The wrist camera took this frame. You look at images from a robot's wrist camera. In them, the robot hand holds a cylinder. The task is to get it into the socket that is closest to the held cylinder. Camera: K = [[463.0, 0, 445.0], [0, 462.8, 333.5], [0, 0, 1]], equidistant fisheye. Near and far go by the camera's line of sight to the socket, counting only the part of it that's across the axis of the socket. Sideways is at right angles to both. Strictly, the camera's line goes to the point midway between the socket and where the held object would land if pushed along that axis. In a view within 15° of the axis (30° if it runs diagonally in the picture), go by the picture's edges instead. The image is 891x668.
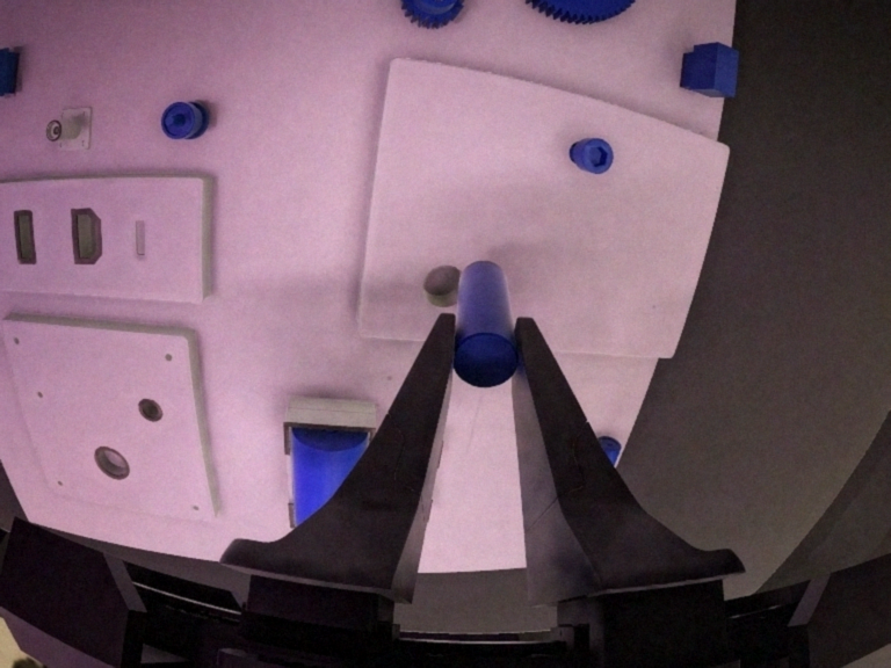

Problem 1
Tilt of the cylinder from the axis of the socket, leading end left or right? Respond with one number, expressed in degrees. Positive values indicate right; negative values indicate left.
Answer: 13
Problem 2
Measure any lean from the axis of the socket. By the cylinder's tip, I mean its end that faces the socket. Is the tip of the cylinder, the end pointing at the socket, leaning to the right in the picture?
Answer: Yes
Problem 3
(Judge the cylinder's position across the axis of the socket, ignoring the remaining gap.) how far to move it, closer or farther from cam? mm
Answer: farther, 1.6 mm
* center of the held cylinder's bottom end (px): (483, 282)
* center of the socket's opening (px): (445, 286)
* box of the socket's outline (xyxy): [423, 265, 466, 307]
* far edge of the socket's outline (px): (455, 303)
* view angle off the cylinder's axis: 23 degrees
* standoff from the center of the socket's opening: 20.0 mm
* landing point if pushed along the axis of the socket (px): (471, 266)
